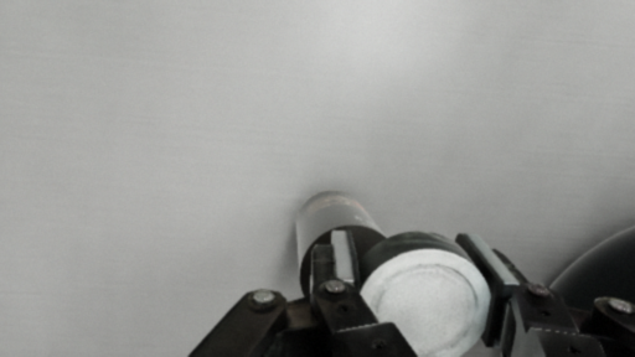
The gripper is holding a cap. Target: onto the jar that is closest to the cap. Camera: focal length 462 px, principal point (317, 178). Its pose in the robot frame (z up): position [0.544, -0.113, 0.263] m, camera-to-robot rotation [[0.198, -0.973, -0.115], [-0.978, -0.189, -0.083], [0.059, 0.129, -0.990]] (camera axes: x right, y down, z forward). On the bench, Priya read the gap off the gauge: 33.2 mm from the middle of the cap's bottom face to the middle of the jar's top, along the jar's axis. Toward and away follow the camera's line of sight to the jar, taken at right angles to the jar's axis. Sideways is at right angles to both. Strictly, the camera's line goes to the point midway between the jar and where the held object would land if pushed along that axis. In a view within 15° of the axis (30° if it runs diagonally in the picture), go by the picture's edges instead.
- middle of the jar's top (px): (351, 275)
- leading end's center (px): (412, 289)
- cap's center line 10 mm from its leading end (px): (420, 307)
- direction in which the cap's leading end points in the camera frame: [-0.04, -0.32, 0.95]
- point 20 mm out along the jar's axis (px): (358, 294)
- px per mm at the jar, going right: 2.6
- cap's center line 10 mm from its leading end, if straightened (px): (421, 301)
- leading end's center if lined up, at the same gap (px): (365, 310)
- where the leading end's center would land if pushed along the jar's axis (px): (390, 257)
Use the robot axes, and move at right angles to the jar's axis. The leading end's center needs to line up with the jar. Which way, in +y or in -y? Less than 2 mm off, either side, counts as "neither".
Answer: +y
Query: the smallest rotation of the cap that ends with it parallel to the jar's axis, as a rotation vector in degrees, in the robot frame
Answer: [-1, 11, 0]
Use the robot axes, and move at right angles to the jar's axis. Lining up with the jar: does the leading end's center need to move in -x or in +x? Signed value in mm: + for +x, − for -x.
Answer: -9.8
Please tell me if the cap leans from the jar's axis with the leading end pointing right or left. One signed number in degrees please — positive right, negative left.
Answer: 6
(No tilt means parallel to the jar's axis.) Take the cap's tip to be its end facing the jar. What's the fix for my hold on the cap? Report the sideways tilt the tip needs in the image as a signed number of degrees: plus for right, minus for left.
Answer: -6°
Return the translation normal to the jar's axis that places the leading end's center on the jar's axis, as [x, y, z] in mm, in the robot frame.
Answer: [-9.8, 13.6, 0.0]
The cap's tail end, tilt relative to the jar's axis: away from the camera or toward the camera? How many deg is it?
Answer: away, 9 degrees
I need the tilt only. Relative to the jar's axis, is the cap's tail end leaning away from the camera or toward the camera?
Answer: away
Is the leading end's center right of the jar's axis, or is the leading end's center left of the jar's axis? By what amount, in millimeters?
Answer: right, 16.7 mm
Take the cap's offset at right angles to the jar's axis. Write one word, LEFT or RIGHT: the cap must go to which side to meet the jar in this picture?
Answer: LEFT
